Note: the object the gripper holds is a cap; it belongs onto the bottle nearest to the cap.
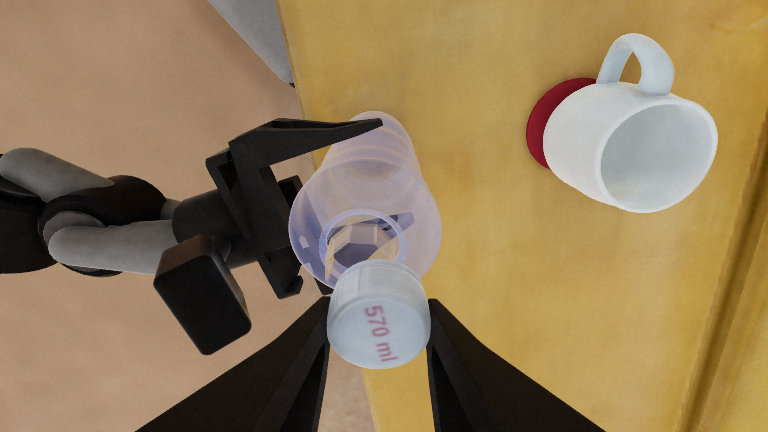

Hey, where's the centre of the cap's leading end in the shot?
(379, 295)
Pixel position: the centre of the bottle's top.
(360, 271)
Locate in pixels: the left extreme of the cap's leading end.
(333, 293)
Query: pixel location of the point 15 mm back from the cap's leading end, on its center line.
(378, 326)
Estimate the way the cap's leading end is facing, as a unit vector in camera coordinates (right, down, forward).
[-0.01, -0.45, 0.90]
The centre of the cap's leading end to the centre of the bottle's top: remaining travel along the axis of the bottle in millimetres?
8 mm
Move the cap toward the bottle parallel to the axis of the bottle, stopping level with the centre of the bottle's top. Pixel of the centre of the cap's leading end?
(379, 283)
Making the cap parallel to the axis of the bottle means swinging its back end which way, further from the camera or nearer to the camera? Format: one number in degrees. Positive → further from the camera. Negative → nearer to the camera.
-4
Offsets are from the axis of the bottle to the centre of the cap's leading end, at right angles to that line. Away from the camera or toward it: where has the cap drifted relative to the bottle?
Away from it
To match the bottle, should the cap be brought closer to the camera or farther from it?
Closer
